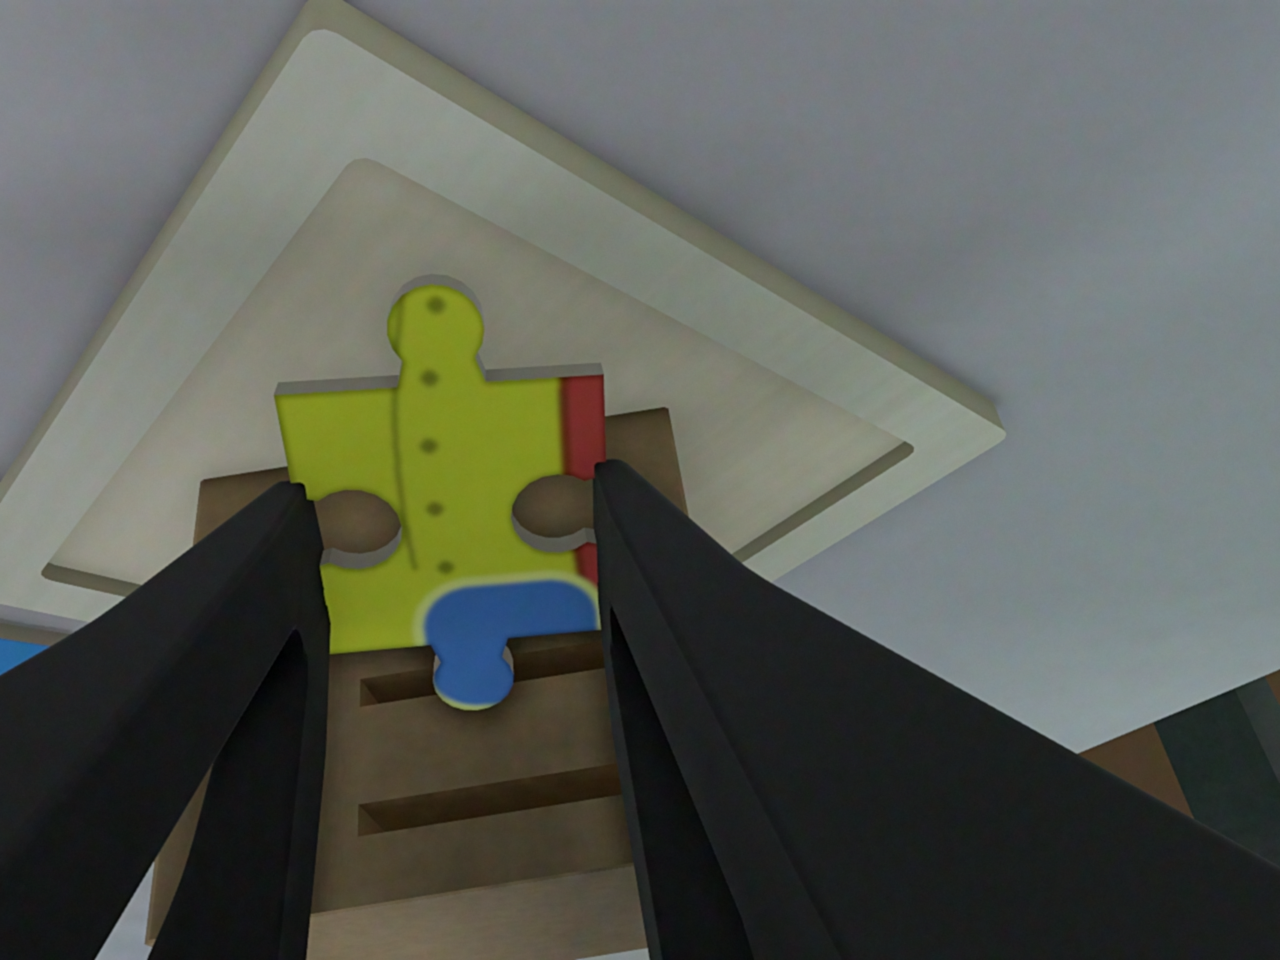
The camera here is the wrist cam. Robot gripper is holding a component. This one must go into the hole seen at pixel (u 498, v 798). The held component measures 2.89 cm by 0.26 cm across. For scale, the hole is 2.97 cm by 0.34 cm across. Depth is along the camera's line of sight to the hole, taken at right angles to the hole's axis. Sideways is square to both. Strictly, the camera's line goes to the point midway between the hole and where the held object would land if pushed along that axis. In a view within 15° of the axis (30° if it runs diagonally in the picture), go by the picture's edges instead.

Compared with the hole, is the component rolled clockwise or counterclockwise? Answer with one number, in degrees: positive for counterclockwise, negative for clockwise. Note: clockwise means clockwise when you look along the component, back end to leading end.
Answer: 1.4

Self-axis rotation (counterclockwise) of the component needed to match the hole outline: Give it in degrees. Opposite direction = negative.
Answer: -1.4

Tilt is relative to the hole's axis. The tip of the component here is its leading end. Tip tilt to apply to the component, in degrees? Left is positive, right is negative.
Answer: -16.9°

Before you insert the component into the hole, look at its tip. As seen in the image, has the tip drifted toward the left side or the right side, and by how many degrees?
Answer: The left side, 16.9 degrees

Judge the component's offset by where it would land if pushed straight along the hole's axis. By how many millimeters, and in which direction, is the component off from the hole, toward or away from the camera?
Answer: 9.4 mm away from the camera

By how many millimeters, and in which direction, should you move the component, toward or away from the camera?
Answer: 9.4 mm toward the camera

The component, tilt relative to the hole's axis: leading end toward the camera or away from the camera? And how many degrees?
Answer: 20.1° toward

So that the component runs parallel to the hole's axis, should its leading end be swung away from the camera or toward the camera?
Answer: away

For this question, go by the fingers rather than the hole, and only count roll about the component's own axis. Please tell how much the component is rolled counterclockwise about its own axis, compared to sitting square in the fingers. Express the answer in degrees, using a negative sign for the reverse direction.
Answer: 0.5
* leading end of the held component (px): (476, 701)
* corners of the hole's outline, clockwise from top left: (358, 804), (636, 760), (640, 791), (357, 836)
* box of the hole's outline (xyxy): [357, 760, 640, 836]
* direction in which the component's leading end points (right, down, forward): [0.01, 0.86, 0.51]
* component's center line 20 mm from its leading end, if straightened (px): (431, 617)
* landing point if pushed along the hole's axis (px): (482, 712)
